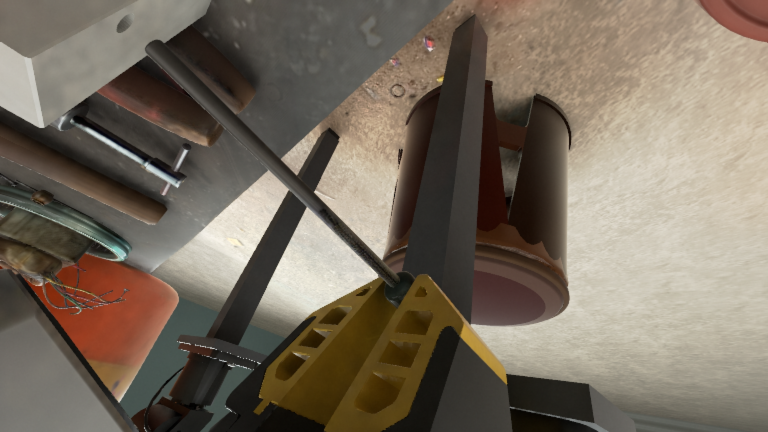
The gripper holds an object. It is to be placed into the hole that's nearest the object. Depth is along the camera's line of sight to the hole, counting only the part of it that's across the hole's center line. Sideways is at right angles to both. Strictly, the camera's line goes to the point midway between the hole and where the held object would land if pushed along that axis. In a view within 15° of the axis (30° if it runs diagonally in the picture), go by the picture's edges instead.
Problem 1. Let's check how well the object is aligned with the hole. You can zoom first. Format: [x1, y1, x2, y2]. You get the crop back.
[20, 0, 240, 220]
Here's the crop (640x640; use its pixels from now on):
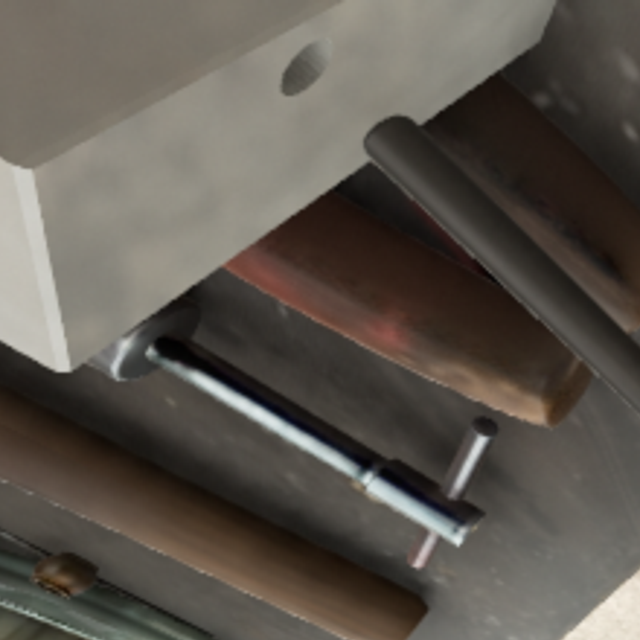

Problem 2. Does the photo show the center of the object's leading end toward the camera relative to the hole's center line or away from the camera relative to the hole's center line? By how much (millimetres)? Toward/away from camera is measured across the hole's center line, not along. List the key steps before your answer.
Leading end at [383, 130], hole at [307, 67]
Gap along the axis ≈ 7.2 mm
Pushed straight in, it lands at [289, 54]
Its miss has a component of 21.9 px toward the camera
Scale that way ≈ 5.49 px/mm
Offset = 21.9 / 5.49 = 4.0 mm
Answer: toward, 4.0 mm

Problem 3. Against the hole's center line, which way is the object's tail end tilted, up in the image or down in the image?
down

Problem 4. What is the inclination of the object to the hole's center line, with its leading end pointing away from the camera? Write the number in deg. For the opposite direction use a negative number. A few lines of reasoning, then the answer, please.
If it were straight, the object would be seen about 76° from end-on
It's seen about 70° from end-on
Its tail end leans 76 - 70 = 6° toward the camera, so its leading end points away from the camera
Answer: 6
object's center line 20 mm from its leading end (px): [576, 323]
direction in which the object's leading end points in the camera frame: [-0.59, -0.69, -0.42]
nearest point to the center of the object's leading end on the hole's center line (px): [396, 139]
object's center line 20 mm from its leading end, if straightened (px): [599, 304]
